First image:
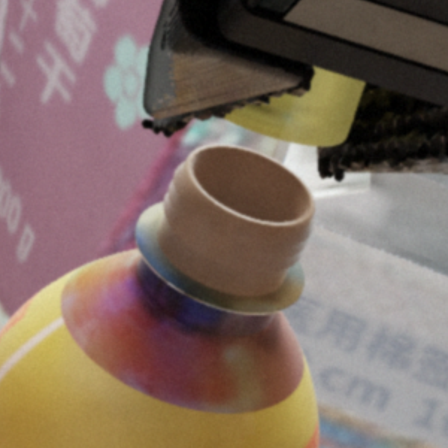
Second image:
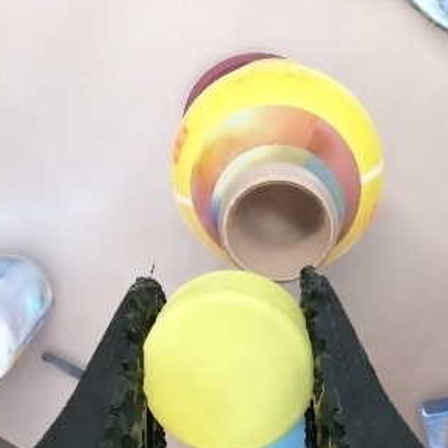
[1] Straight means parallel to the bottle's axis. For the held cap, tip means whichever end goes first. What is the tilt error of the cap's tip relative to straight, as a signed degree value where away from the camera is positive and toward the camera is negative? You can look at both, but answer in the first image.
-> -12°

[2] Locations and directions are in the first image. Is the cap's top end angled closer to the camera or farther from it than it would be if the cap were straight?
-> It's angled farther from the camera.

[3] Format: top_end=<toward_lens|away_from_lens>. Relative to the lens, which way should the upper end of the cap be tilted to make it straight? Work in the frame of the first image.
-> top_end=toward_lens

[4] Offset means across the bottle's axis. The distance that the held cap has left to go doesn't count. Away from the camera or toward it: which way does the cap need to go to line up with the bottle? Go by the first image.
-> away

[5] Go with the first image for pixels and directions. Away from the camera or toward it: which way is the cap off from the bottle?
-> toward

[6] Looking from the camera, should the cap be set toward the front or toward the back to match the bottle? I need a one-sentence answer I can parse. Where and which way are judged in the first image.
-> It should be set toward the back.

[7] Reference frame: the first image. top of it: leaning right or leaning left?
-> left

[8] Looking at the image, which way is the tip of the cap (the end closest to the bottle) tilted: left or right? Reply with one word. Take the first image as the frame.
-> right

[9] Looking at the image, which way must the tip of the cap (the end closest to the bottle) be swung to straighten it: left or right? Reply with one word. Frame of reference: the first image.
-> left

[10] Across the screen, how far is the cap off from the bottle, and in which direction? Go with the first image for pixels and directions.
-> 3.7 mm to the left

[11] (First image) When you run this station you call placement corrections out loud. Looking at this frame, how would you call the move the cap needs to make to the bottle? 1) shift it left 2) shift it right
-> 2

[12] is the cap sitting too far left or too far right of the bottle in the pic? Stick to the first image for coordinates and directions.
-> too far left
